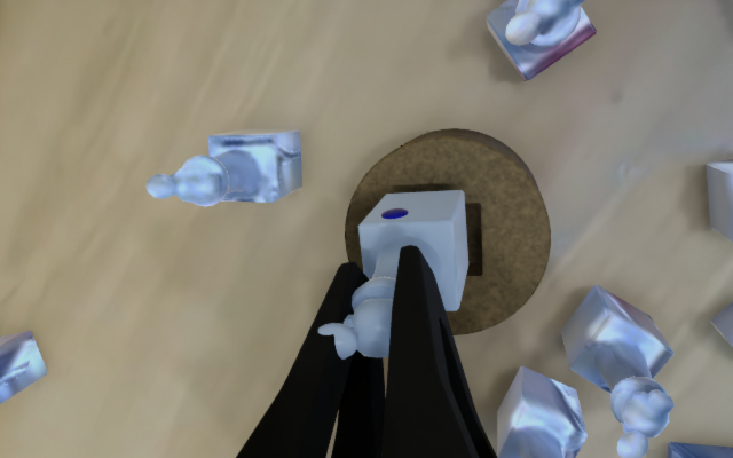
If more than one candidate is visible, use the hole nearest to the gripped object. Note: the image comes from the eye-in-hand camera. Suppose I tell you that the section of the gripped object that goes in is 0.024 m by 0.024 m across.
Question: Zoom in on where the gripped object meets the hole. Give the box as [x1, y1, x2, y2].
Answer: [260, 90, 590, 420]
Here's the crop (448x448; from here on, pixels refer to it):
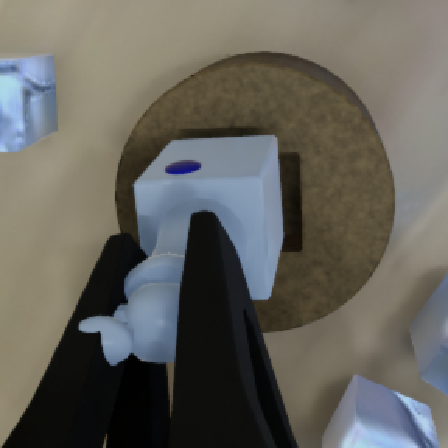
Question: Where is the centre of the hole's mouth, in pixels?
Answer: [249, 203]
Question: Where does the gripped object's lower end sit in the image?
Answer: [226, 189]
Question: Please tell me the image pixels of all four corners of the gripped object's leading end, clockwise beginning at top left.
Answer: [169, 139], [277, 134], [284, 238], [179, 240]
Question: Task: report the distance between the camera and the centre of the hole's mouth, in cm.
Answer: 19.6 cm
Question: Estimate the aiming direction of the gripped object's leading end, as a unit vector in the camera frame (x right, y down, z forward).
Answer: [0.24, -0.29, 0.93]
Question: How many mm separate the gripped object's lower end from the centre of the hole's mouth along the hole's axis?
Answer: 15.8 mm
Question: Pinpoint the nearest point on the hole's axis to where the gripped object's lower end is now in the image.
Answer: [243, 221]
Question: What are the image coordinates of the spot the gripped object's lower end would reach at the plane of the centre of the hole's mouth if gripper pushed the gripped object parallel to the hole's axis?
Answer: [234, 174]
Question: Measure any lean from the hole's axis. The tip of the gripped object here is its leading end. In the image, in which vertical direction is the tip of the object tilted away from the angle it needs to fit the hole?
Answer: Up
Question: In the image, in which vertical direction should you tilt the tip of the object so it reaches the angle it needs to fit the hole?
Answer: Down
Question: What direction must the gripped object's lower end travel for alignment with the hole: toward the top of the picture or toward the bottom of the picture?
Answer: Down
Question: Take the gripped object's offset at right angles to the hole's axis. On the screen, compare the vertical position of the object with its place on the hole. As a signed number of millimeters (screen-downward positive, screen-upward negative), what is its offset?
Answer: -7.2 mm
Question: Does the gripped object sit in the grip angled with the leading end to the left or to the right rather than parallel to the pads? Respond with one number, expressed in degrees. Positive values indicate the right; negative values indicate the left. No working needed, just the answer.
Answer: 0
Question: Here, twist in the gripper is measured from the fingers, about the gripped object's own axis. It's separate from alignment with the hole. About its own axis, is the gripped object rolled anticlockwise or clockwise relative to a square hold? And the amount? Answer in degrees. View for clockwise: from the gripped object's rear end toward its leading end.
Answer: Clockwise, 8°
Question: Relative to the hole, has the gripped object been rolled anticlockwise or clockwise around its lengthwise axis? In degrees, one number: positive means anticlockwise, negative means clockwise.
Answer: 1
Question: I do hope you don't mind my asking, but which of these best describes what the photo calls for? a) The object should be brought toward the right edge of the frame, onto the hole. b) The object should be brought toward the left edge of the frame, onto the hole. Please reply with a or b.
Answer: a
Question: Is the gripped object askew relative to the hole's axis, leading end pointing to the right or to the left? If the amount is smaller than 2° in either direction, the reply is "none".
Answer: none
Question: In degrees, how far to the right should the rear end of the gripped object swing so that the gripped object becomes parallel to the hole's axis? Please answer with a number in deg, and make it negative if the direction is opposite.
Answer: 1
